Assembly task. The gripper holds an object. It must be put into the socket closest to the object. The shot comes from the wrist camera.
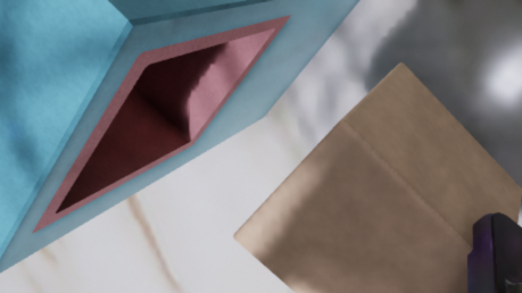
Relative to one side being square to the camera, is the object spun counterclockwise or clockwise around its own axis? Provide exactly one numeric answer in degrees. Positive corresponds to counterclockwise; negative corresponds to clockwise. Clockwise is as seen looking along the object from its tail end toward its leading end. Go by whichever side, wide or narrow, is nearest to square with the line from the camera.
30
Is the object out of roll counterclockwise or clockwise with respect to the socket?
Counterclockwise
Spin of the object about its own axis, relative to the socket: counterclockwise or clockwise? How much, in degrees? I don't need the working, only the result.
2° counterclockwise
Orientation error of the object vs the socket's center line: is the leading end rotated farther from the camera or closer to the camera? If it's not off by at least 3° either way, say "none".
none
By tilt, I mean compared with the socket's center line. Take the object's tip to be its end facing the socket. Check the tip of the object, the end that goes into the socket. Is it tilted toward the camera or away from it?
Toward the camera
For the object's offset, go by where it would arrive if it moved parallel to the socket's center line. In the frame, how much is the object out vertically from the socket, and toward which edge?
19 mm, toward the top edge
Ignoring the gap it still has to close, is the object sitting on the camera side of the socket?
No
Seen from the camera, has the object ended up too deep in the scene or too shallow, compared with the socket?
Too deep
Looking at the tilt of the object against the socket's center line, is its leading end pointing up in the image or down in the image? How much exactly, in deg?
1° down
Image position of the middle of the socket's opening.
(175, 113)
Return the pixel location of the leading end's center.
(321, 142)
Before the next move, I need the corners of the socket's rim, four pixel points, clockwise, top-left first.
(146, 65), (276, 27), (191, 141), (54, 215)
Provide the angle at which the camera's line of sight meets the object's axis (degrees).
89
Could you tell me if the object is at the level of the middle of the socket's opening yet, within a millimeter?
No
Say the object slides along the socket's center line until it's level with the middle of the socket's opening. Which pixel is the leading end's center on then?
(237, 58)
